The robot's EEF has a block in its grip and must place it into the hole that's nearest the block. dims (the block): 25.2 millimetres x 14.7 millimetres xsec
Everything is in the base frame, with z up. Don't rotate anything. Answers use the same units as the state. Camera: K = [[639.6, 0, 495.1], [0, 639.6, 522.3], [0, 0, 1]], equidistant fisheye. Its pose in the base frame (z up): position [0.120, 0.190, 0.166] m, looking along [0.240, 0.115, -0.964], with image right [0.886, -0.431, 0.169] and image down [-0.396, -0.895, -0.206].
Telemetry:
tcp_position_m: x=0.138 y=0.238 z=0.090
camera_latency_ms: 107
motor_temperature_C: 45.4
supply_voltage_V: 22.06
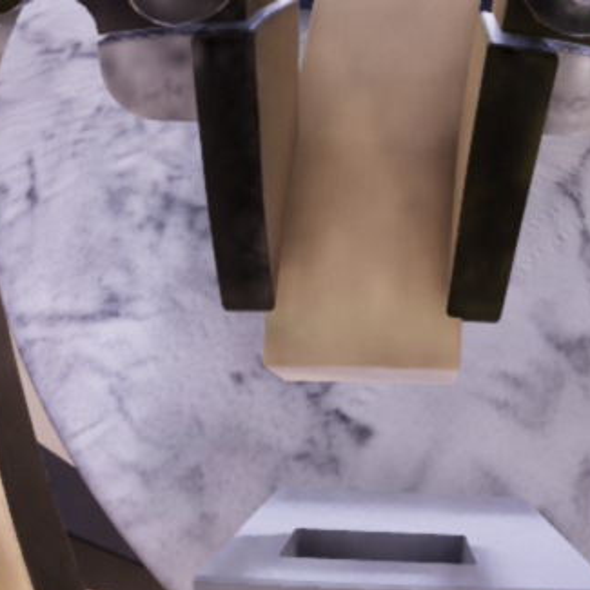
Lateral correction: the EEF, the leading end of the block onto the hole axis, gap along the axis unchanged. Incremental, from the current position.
x=0.003 y=-0.002 z=0.001
